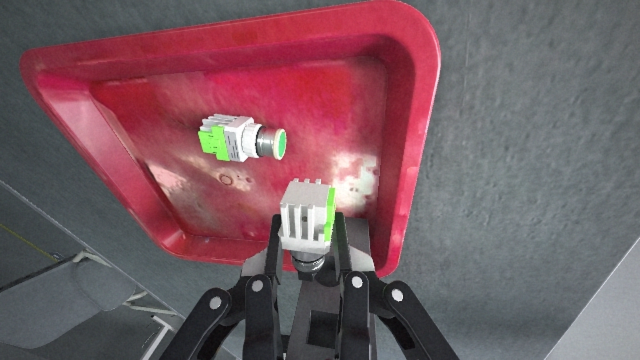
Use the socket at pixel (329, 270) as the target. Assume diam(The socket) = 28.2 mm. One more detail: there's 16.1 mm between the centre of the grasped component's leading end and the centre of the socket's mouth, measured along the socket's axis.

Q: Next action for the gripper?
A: Tilt the grasped component's back end 2.0° toward the viewer, pivoting on its leading end. Shift the grasped component 16.9 mm to the right and 9.2 mm away from the viewer. Then guide it straight in.
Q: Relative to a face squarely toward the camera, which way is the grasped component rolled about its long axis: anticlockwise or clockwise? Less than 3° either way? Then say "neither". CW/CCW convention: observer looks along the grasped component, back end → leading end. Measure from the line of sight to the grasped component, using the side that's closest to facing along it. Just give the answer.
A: clockwise
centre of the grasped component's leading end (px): [308, 268]
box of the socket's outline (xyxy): [312, 255, 346, 287]
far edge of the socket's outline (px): [329, 255]
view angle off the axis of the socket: 31.0°
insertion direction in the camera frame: [-0.03, 0.82, 0.57]
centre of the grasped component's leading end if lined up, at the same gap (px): [330, 258]
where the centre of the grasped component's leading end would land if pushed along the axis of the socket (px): [308, 279]
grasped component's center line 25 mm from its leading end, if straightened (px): [308, 247]
